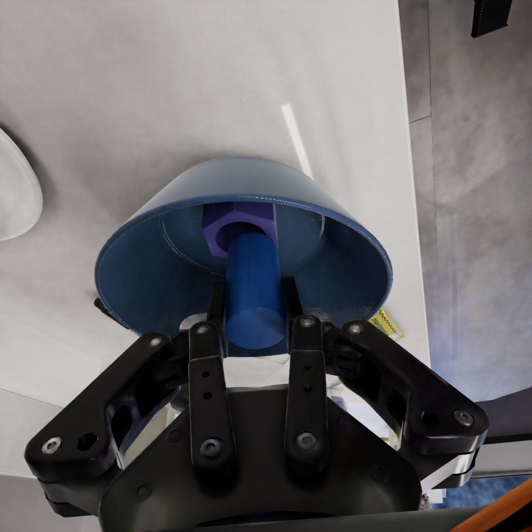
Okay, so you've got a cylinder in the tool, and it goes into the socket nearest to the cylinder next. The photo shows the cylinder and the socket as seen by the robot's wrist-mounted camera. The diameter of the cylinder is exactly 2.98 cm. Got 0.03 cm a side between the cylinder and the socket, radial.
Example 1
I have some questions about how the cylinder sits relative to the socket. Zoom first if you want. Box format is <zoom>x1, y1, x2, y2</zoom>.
<zoom>140, 190, 340, 390</zoom>
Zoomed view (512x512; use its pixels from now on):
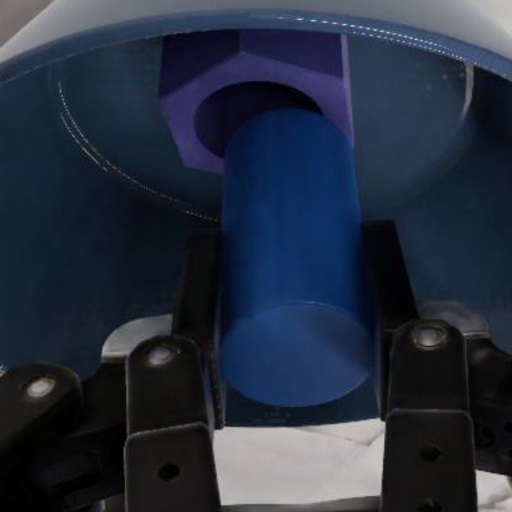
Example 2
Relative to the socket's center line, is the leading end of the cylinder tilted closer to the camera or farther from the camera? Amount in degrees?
14° farther
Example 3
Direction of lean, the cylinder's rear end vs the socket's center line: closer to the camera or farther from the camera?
closer
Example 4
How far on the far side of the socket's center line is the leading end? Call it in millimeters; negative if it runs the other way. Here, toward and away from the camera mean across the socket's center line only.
5.4
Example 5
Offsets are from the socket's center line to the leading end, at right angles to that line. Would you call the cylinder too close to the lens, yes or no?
No
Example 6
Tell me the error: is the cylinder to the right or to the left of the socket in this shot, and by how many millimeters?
To the right, 6.7 millimeters
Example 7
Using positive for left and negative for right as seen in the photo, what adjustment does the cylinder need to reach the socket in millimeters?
+6.7 mm
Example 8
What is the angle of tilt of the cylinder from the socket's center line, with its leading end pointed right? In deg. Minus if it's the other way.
-1
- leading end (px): [288, 160]
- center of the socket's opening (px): [259, 126]
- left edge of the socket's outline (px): [193, 126]
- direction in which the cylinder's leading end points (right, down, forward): [-0.06, -0.64, 0.77]
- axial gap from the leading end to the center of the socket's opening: 5.8 mm
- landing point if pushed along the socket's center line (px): [288, 140]
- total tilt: 14°
